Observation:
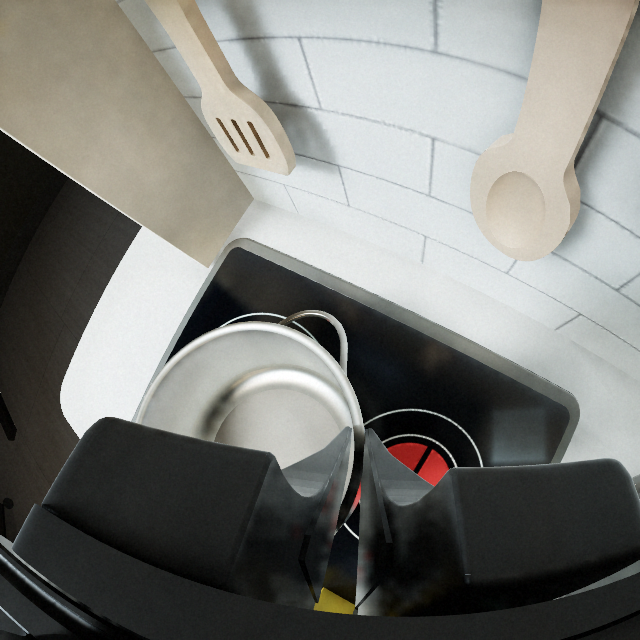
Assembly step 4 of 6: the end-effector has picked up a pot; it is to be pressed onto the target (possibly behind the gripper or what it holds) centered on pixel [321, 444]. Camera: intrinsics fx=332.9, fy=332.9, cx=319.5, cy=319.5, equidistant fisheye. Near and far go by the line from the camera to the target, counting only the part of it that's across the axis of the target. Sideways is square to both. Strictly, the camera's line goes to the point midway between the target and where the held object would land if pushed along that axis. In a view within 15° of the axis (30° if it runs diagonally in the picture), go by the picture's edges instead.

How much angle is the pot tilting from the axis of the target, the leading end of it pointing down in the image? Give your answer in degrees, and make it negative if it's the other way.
+14
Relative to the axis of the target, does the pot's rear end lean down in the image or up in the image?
up
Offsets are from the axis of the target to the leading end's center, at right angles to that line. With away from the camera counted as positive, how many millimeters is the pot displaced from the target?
24.9 mm
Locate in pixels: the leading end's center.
(272, 458)
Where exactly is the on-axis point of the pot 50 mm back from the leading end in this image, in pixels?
(226, 444)
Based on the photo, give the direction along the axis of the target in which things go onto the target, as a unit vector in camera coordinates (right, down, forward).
[0.24, 0.26, 0.94]
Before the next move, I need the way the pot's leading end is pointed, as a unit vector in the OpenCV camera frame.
[0.29, 0.48, 0.83]
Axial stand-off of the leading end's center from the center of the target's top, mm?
Unclear when looking along the axis: probably 3 to 25 mm. A look from the side would help.
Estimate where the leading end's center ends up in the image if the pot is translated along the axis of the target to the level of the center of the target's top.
(284, 454)
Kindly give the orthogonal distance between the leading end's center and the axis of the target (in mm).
25.1 mm
